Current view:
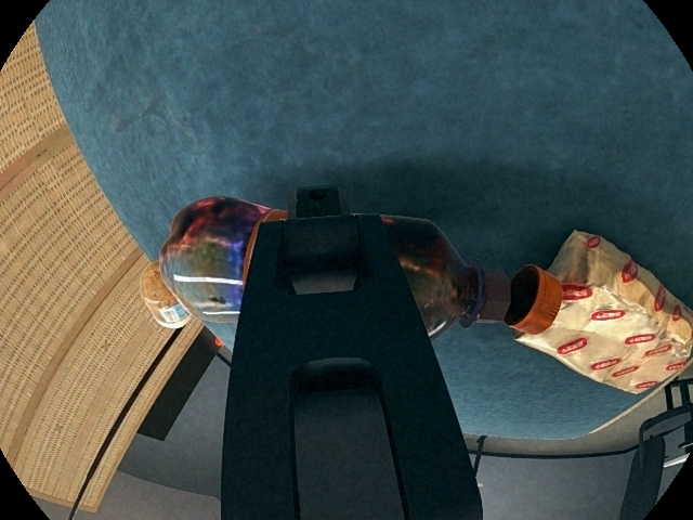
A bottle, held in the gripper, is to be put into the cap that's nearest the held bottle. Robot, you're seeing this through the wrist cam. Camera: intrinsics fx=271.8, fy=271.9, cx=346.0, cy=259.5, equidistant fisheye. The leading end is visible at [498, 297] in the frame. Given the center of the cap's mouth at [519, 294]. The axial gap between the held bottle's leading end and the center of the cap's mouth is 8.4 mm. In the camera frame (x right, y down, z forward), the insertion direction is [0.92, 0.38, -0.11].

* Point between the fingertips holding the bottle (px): [321, 254]
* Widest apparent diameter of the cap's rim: 57 px
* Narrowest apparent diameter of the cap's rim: 27 px
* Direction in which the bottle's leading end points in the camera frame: [0.99, 0.13, -0.09]
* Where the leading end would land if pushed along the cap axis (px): [511, 303]
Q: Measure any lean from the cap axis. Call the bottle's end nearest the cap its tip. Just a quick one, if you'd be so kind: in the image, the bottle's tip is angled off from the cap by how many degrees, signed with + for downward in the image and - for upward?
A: -14.9°
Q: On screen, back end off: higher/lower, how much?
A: Lower, 14.9°
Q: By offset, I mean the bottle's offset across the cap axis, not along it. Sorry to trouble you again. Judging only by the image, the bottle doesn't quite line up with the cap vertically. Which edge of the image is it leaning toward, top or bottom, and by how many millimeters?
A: Bottom, 5.3 mm
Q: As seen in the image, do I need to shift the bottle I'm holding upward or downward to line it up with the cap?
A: upward
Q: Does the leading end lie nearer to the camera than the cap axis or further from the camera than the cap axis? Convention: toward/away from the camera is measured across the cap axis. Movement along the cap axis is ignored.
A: Further
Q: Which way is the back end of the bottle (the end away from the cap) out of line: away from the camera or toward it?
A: Toward it
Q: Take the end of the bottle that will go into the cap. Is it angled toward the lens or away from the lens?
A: Away from the lens
